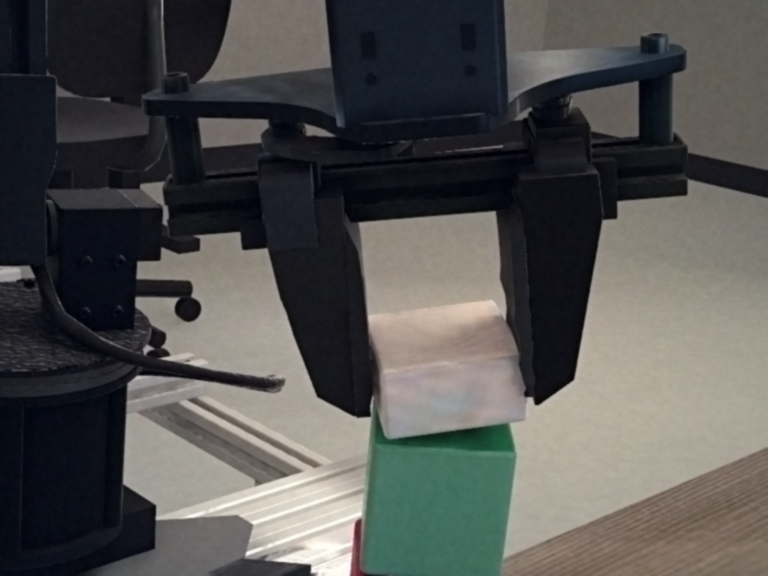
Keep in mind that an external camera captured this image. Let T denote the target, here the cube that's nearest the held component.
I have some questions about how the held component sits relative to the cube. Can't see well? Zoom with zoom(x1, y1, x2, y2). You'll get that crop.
zoom(340, 310, 570, 540)
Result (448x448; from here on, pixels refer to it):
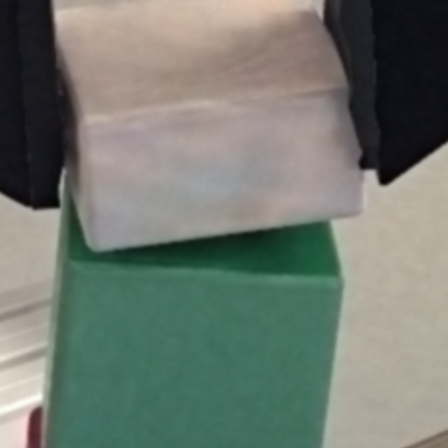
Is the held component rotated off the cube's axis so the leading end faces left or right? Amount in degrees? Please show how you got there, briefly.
Leading end at (202, 172)
10 mm back along its center line: (196, 89)
If it were straight, that would be at (210, 85)
The difference has a component of 13.5 px left
At about 9.4 px/mm, that's 13.5 / 9.4 = 1.4 mm
Its upper end leans asin(1.4 / 10) = 8° that way, so its leading end points right
Final answer: right, 8°
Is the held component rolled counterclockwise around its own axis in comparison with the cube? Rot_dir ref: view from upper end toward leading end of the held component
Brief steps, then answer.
Across its leading end, its midline runs from (68, 191) to (334, 155)
Matched to the cube, that would run from (67, 182) to (337, 163)
So it's rolled about 8° counterclockwise
Final answer: yes
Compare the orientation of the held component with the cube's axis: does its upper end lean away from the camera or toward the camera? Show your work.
Leading end at (202, 172)
10 mm back along its center line: (196, 89)
If it were straight, that would be at (210, 85)
The difference has a component of 3.5 px toward the camera
At about 3.07 px/mm, that's 3.5 / 3.07 = 1.1 mm
Its upper end leans asin(1.1 / 10) = 6° that way, so its leading end points away from the camera
Final answer: toward
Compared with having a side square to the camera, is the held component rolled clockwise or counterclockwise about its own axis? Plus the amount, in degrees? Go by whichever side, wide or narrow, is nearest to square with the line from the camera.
counterclockwise, 9°
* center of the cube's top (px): (199, 215)
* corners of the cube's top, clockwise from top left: (64, 156), (323, 175), (348, 280), (62, 260)
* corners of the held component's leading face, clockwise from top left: (50, 130), (303, 96), (368, 219), (89, 258)
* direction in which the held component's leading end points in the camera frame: [0.08, 0.92, 0.38]
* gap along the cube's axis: 4.9 mm
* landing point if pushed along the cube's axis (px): (198, 214)
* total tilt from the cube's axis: 11°
